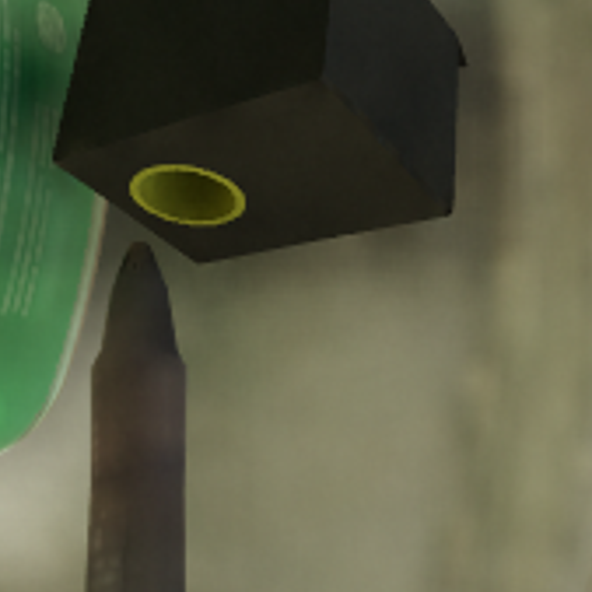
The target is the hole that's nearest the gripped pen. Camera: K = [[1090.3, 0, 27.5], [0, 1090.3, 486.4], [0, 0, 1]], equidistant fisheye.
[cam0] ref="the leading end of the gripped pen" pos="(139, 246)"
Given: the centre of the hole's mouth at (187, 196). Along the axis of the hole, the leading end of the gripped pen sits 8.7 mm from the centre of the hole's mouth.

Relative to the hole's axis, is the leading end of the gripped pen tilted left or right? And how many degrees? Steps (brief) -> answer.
Leading end at (139, 246)
30 mm back along its center line: (137, 489)
If it were straight, that would be at (93, 485)
The difference has a component of 44.3 px right
At about 9.02 px/mm, that's 44.3 / 9.02 = 4.9 mm
Its tail end leans asin(4.9 / 30) = 9° that way, so its leading end points left
=> left, 9 degrees

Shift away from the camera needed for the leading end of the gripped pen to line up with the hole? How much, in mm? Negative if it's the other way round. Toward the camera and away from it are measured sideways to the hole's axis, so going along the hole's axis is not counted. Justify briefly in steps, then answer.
Leading end at (139, 246), hole at (187, 196)
Gap along the axis ≈ 8.7 mm
Pushed straight in, it lands at (151, 184)
Its miss has a component of 4.9 px toward the camera
Scale that way ≈ 3.99 px/mm
Offset = 4.9 / 3.99 = 1.2 mm
=> 1.2

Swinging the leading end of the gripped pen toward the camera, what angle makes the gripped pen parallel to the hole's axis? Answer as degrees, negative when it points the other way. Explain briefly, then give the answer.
If it were straight, the gripped pen would be seen about 63° from end-on
It's seen about 63° from end-on
Its tail end leans 63 - 63 = 0°
=> 0

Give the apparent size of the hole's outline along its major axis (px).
99 px

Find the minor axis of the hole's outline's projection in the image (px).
48 px

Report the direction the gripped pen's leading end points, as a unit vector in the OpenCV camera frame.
[0.04, -0.97, 0.25]

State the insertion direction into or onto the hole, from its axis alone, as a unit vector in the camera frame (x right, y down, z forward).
[0.20, -0.95, 0.23]
